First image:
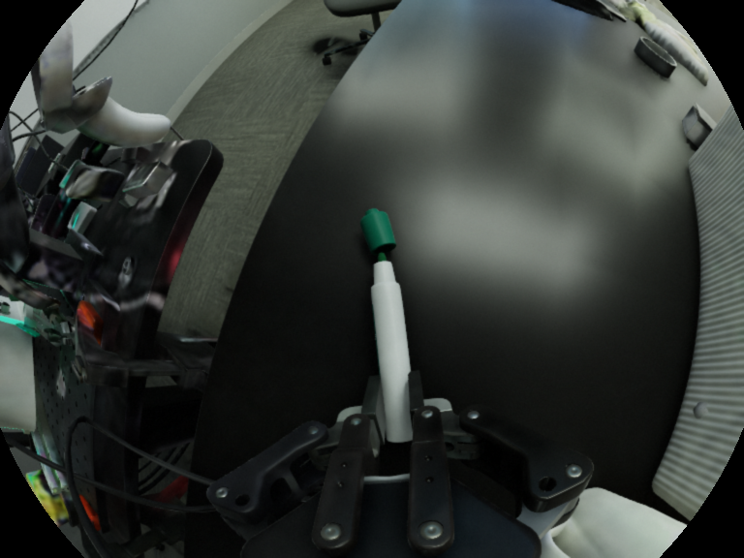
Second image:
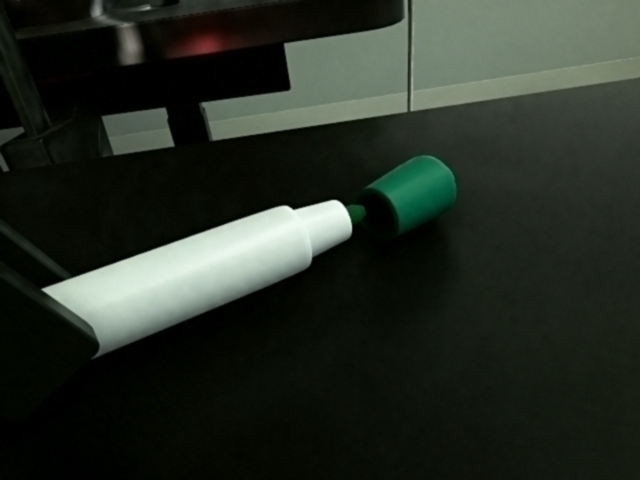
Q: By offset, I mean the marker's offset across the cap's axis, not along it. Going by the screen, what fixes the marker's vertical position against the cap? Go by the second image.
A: Bring it lower

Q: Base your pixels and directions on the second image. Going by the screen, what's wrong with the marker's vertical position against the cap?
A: It's high

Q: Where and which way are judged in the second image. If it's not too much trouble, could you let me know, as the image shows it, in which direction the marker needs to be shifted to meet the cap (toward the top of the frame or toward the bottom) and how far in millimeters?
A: Toward the bottom of the frame, 2.7 mm

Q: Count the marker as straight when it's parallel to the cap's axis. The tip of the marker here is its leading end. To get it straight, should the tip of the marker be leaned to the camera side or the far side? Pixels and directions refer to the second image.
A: Lean it 6.1° to the far side.

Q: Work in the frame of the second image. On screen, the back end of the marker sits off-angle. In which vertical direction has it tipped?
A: Up

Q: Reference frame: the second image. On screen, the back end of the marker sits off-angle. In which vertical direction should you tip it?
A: Down

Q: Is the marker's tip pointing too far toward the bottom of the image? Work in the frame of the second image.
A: Yes
